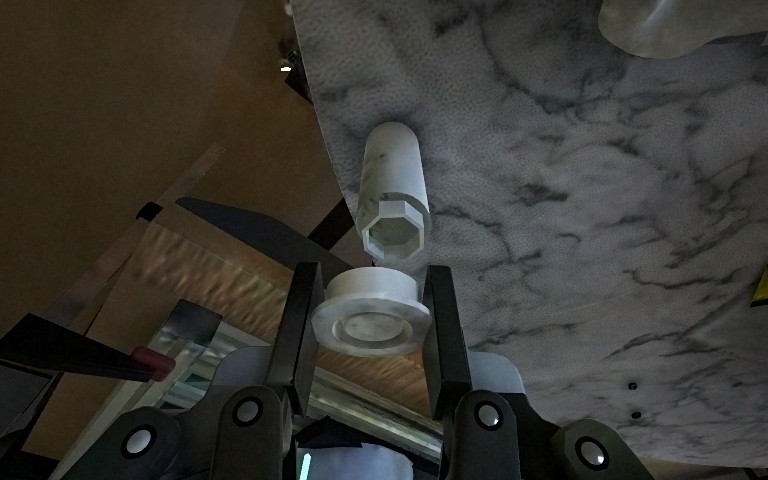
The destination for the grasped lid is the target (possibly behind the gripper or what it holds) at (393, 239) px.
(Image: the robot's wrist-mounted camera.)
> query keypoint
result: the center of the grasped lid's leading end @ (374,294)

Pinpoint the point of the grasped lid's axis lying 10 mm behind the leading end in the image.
(372,325)

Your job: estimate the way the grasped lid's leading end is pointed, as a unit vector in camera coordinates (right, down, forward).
[0.01, -0.76, 0.65]

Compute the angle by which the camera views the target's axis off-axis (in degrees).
38

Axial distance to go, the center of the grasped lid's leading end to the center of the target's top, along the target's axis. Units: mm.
25.6 mm

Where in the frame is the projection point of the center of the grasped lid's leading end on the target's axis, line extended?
(394,292)

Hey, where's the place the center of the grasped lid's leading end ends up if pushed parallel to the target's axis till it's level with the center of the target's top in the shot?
(376,241)

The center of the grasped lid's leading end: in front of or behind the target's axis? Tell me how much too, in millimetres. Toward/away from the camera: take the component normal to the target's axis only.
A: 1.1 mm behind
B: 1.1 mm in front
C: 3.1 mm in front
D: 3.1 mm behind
A

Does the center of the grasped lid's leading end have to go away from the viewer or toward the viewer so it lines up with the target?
Toward

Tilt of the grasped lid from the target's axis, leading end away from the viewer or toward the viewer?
Toward

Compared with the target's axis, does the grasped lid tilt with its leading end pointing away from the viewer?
No
